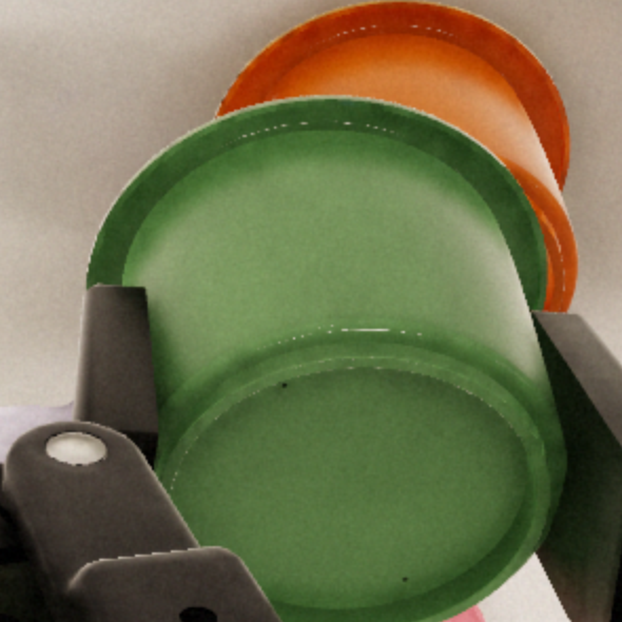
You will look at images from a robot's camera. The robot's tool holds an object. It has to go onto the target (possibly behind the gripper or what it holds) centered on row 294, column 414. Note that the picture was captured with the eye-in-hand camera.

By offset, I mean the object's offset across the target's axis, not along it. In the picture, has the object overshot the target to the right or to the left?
It has overshot to the left.

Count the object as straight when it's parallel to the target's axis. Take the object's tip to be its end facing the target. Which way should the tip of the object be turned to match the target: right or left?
Right

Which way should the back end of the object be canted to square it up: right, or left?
It should be canted left.

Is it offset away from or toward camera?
Toward

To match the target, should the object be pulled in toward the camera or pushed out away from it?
Pushed out

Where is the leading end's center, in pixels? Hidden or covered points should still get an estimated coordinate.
x=312, y=287

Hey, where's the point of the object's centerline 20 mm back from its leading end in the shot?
x=331, y=397

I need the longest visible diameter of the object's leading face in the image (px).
458

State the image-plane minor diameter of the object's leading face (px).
362

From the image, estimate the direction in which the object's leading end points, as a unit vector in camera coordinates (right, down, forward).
[0.03, -0.52, 0.85]

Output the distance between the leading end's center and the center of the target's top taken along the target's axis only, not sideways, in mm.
5.2

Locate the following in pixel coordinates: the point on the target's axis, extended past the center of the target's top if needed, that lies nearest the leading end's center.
x=420, y=319

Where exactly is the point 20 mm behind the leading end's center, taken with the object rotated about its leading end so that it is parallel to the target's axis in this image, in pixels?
x=325, y=395
